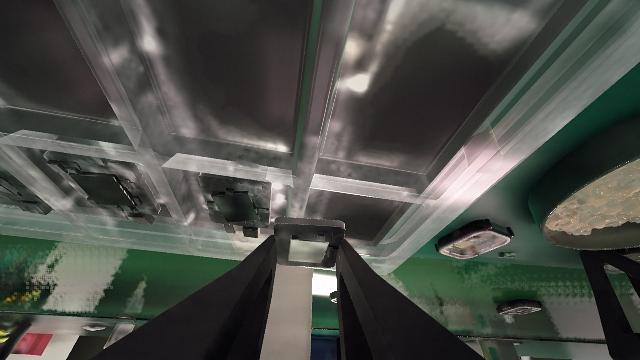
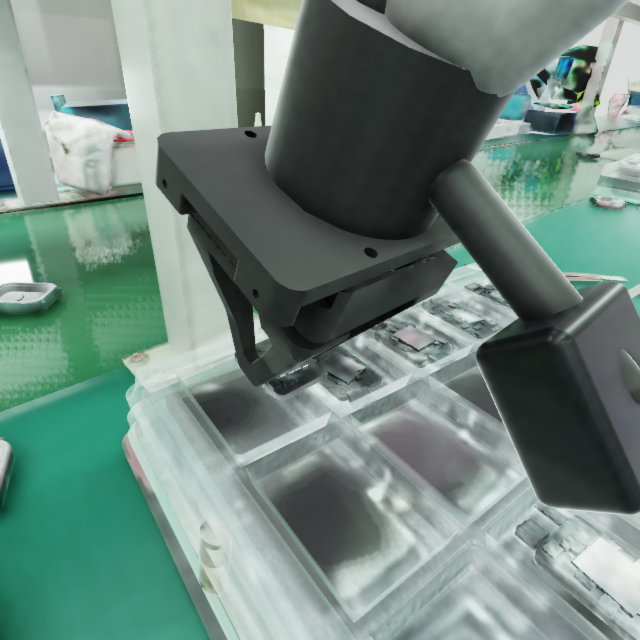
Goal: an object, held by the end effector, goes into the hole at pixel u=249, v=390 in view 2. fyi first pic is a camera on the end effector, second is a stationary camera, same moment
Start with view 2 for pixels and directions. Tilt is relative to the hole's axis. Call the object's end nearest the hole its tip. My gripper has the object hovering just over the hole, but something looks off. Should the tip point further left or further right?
Further right.

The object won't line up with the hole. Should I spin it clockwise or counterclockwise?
Spin it 5.9° clockwise.

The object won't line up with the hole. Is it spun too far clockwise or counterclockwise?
It's spun 5.9° too far counterclockwise.

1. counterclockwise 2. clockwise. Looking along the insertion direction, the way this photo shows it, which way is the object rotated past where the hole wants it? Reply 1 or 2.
1

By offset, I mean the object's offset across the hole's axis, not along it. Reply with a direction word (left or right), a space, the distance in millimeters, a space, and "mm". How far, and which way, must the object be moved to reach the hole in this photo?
left 14.6 mm

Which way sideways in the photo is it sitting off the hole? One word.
right

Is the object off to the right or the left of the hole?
It's off to the right.

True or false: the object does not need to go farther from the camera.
True

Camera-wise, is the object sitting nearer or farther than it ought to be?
farther

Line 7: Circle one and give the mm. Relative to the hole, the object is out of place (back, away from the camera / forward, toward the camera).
Back, away from the camera, 11.1 mm

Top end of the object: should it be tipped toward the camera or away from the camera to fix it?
away

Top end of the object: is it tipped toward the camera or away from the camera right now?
toward

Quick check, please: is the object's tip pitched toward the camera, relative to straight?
No
